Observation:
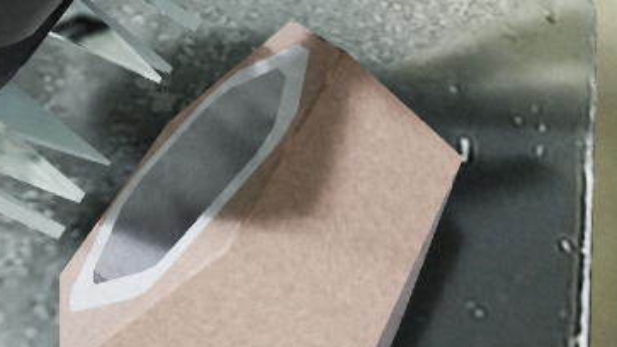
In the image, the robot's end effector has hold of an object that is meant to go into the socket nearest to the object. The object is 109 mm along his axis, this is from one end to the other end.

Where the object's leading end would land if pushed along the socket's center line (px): (195, 177)

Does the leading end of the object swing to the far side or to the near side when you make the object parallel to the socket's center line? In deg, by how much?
Far side, 12°

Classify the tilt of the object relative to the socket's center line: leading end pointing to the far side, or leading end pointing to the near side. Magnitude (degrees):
Near side, 12°

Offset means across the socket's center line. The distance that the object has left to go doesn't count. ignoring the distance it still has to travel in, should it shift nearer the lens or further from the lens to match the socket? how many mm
further from the lens, 4.4 mm

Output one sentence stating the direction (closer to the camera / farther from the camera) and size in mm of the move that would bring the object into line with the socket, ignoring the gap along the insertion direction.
Move it 4.4 mm farther from the camera.
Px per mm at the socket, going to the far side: 1.8
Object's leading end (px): (134, 130)
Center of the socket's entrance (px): (190, 172)

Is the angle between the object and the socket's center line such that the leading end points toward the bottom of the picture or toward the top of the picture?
Up

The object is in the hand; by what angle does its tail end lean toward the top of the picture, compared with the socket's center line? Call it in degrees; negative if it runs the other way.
-9
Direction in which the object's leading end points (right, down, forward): [0.82, 0.52, 0.25]
